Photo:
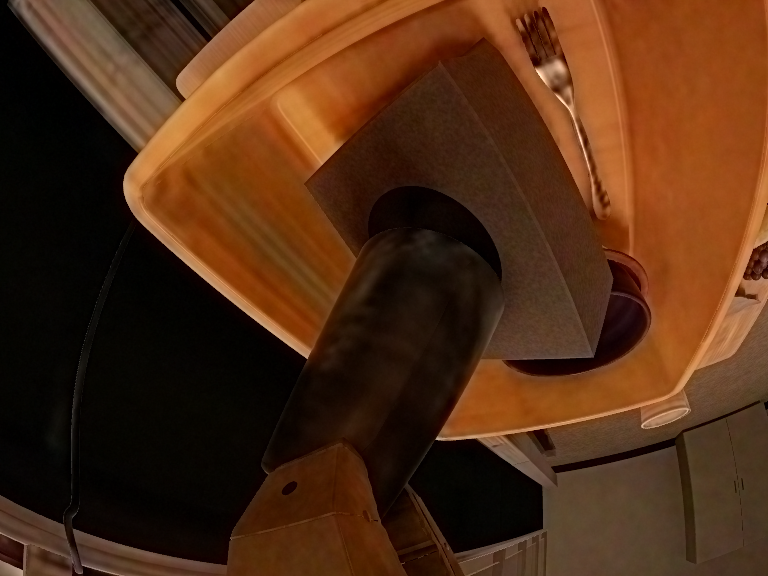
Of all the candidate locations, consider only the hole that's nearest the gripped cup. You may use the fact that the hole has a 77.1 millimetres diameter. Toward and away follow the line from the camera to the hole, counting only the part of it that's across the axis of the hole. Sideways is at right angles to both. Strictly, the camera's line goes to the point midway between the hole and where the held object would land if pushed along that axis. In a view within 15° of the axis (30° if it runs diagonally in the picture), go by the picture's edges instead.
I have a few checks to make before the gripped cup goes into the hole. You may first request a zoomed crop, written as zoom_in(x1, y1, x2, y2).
zoom_in(130, 90, 550, 510)
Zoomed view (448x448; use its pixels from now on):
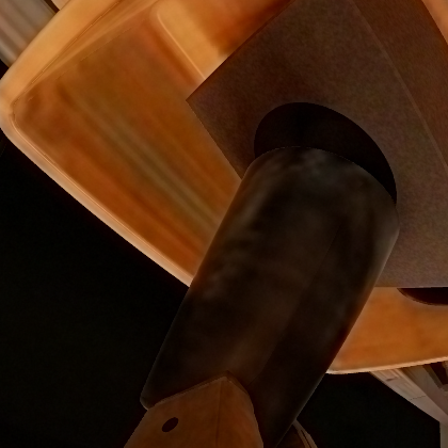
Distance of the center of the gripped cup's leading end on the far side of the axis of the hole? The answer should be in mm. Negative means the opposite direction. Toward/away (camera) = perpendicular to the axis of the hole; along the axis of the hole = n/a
5.7
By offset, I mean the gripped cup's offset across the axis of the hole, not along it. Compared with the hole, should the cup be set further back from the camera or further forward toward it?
Further forward
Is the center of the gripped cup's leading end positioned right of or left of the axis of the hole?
Right
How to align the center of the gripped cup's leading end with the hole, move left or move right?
Left
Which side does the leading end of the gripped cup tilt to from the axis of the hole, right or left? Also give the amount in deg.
12° left
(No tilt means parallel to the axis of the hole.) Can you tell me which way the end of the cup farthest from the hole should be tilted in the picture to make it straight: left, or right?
Left
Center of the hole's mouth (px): [318, 178]
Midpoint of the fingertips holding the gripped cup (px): [233, 396]
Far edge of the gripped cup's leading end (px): [286, 243]
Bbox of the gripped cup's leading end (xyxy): [244, 145, 399, 262]
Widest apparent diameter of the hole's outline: 164 px
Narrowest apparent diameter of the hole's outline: 111 px
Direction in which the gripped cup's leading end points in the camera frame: [0.42, -0.71, 0.56]
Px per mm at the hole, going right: 2.2
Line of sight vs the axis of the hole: 49°
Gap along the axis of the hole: 10.4 mm
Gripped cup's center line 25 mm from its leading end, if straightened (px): [286, 247]
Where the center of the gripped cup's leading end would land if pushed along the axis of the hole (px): [329, 198]
